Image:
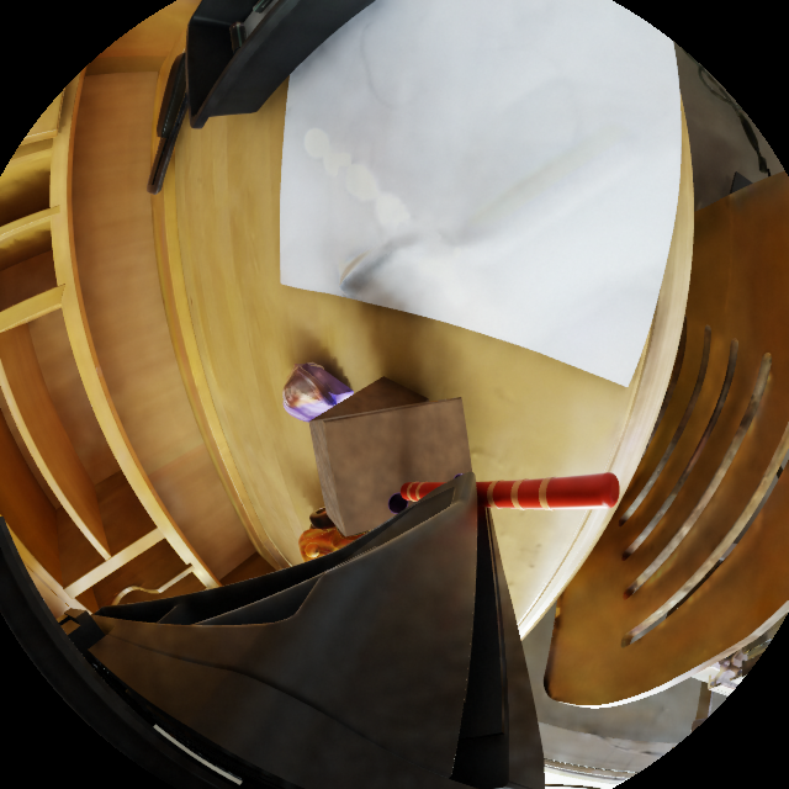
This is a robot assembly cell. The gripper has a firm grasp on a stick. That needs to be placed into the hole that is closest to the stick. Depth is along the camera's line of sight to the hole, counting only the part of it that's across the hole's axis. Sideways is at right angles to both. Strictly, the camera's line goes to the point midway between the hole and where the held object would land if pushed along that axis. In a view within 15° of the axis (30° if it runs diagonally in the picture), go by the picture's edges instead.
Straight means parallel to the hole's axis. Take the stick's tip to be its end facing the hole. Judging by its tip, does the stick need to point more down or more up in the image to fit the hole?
up
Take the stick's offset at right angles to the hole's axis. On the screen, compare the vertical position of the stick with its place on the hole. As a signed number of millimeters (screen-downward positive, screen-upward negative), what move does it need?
+6.0 mm
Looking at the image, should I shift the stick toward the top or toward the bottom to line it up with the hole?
Shift it toward the bottom of the image.
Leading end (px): (407,491)
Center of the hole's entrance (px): (398,503)
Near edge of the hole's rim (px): (389,499)
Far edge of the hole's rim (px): (406,507)
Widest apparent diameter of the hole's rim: 21 px
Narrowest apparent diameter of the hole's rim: 18 px
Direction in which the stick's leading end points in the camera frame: [-0.43, 0.24, 0.87]
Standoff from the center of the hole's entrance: 2.4 mm
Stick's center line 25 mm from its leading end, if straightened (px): (441,504)
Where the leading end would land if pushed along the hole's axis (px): (404,490)
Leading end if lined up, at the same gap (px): (400,504)
